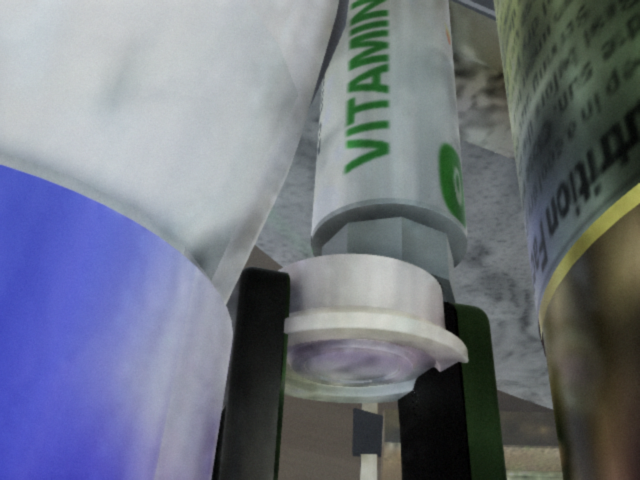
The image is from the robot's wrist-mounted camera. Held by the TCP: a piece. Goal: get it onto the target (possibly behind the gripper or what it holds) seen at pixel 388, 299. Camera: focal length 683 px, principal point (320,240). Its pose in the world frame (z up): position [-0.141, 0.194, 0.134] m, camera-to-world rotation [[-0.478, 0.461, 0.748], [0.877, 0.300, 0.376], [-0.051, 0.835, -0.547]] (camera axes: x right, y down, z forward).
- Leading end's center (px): (352,293)
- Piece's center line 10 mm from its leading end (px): (352,352)
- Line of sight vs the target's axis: 62 deg
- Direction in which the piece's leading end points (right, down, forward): [0.02, -0.87, 0.50]
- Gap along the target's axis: 2.9 mm
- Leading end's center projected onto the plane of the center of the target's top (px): (352,278)
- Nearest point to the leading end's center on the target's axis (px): (388,314)
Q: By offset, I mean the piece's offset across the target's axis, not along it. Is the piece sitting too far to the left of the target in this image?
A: Yes
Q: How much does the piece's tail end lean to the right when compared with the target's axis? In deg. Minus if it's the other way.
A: 1
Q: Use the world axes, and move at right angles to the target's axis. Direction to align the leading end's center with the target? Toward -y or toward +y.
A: +y
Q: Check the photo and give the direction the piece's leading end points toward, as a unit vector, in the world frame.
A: [-0.04, -0.05, -1.00]
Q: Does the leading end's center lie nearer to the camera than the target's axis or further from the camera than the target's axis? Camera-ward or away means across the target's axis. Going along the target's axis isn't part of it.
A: Nearer
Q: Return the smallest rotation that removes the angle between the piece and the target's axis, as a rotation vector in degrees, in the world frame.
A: [3, -2, 0]
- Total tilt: 4 deg
